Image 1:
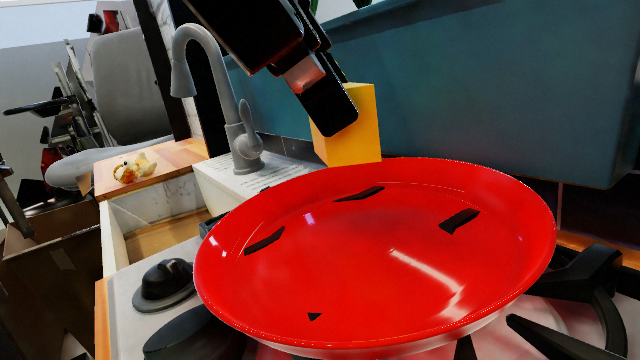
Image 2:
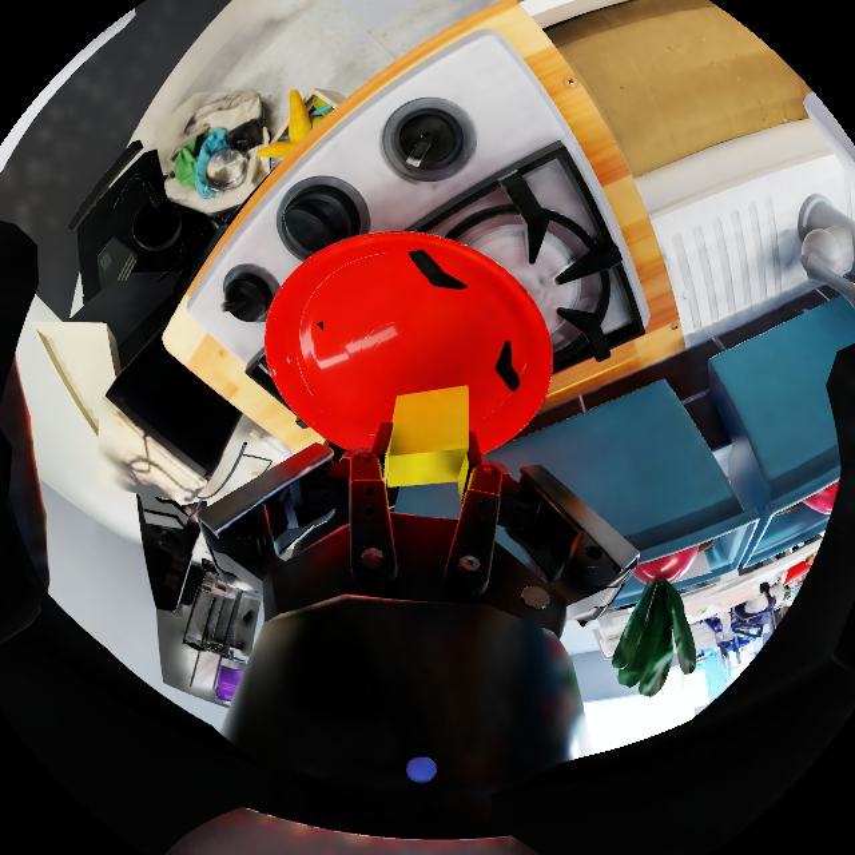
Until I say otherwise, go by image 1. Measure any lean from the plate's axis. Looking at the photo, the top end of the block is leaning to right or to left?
right

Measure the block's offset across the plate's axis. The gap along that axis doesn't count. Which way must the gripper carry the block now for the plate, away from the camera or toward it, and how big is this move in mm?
Toward the camera, 19 mm.

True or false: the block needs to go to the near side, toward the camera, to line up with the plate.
True

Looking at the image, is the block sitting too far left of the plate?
Yes

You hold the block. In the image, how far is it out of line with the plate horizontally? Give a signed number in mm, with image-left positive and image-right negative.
+2 mm
